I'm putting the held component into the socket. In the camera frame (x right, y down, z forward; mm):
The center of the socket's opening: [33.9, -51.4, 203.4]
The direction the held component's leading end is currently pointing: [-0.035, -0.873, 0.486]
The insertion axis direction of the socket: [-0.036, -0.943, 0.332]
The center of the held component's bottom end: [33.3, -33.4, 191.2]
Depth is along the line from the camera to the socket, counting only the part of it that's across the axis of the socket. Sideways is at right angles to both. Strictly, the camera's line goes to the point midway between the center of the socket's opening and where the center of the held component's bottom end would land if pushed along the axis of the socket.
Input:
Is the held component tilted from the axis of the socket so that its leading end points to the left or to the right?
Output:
left

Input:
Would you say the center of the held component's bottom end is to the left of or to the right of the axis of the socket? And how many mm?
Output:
left, 0.2 mm

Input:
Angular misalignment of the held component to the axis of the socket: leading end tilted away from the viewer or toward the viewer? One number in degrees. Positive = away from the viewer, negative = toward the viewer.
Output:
10

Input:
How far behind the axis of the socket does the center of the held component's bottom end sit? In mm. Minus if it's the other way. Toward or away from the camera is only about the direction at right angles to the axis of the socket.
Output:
-5.7
